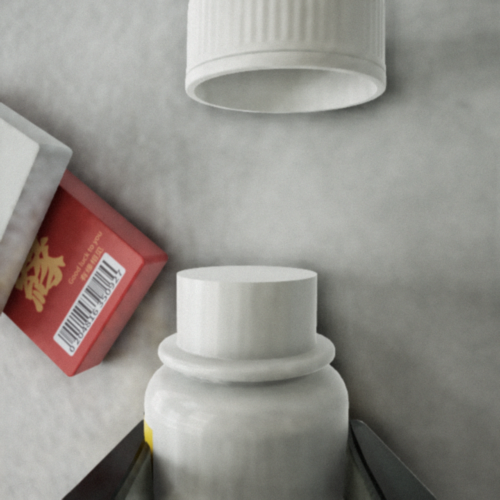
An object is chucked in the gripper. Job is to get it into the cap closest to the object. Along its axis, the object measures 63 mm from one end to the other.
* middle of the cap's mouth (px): x=284, y=94
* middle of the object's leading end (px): x=246, y=272
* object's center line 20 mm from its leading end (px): x=246, y=382
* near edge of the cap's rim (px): x=288, y=68
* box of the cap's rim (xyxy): [193, 68, 376, 111]
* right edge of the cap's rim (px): x=375, y=93
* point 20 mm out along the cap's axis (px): x=283, y=215
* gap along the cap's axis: 30.3 mm
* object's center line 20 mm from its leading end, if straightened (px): x=246, y=382
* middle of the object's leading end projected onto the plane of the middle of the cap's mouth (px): x=247, y=99
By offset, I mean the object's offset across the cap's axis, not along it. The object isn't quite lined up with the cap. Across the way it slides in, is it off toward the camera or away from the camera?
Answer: away
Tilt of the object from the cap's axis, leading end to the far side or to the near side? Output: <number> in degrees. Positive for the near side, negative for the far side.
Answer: 0
